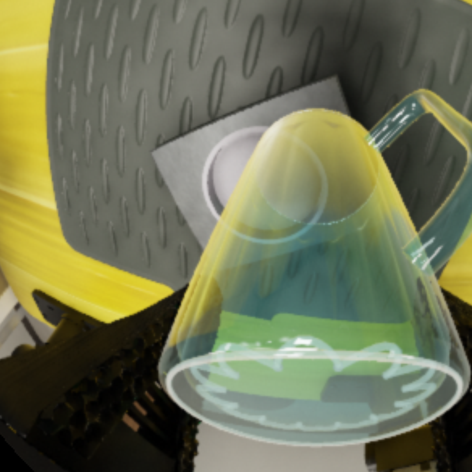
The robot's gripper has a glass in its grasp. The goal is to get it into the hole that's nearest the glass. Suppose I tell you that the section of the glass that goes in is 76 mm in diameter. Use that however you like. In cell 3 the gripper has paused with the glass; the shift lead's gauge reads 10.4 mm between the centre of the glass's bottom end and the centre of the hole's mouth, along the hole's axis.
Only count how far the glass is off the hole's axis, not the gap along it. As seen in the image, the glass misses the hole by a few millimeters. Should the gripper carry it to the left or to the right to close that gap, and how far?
To the left, 30.3 mm
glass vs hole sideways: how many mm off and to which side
30.3 mm, right
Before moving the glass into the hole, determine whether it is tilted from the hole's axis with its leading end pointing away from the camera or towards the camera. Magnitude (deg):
4° towards
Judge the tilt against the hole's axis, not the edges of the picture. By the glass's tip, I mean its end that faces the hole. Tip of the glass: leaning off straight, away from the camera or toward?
Toward
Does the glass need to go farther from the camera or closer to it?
Farther from the camera, by 23.4 mm.
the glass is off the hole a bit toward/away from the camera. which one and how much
toward, 23.4 mm
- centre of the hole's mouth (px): (263, 190)
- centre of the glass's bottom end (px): (316, 172)
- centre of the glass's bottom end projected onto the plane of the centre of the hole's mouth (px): (316, 166)
